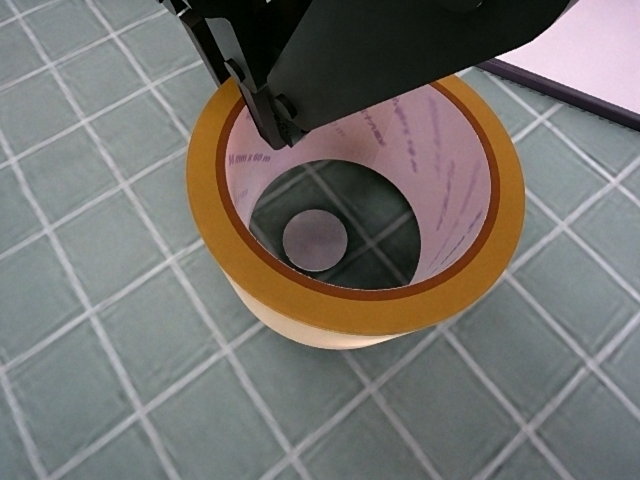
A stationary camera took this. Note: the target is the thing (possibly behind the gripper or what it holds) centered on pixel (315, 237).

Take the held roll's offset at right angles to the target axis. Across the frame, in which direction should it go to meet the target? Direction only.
left
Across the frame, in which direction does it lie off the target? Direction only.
right
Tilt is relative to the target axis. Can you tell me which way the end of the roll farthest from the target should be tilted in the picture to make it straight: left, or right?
Left
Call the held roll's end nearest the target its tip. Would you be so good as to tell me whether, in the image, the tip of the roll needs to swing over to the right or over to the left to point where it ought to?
It needs to swing 4° over to the right.
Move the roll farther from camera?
No
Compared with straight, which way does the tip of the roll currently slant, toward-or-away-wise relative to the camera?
Toward the camera
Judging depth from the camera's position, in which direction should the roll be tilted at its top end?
Toward the camera's position
